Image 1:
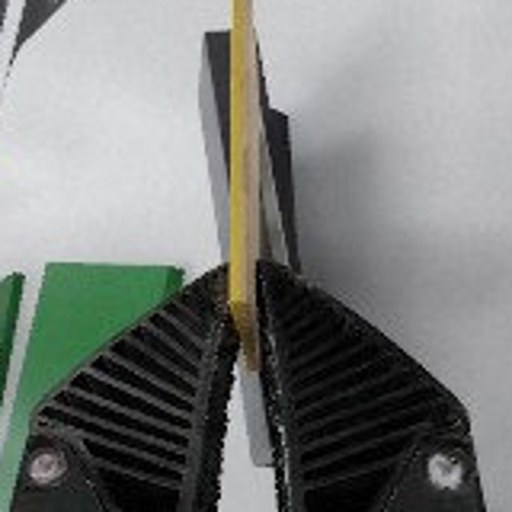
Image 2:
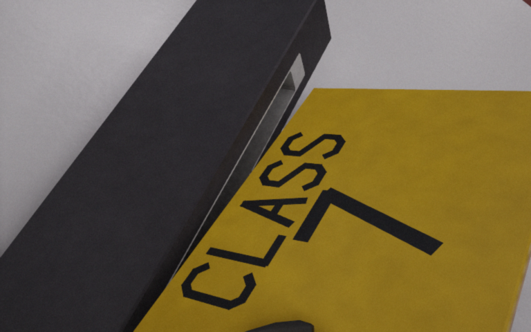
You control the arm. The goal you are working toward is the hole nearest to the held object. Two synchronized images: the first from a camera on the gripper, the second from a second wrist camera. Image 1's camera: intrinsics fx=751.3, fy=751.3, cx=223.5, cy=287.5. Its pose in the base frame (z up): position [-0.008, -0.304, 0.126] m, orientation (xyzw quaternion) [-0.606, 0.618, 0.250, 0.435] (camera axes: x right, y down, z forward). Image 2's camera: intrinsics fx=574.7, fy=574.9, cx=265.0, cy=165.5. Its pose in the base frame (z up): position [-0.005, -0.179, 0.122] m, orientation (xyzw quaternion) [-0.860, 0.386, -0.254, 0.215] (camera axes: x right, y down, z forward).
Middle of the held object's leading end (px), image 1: (253, 223)
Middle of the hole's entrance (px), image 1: (268, 228)
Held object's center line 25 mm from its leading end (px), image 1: (247, 173)
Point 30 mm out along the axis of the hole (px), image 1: (289, 164)
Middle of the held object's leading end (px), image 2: (231, 207)
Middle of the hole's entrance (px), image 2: (218, 214)
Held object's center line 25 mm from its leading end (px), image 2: (357, 227)
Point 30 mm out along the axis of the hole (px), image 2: (370, 254)
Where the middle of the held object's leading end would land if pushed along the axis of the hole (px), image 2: (211, 202)
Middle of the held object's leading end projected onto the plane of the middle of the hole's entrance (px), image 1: (251, 231)
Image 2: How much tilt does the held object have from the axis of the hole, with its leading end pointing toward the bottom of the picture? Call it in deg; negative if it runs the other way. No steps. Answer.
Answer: +4
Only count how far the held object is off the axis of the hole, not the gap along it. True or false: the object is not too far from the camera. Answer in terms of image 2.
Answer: True
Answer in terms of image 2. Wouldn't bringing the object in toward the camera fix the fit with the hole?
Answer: No
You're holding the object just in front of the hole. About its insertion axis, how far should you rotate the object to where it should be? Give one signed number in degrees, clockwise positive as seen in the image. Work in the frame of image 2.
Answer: -9°
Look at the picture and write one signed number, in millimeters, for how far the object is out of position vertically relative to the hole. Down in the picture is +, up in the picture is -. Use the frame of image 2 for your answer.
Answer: -1.9 mm
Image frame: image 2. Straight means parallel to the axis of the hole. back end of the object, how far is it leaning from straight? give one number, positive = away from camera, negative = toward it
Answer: -9°
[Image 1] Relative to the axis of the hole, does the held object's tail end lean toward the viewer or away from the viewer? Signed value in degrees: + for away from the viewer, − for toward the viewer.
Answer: -5
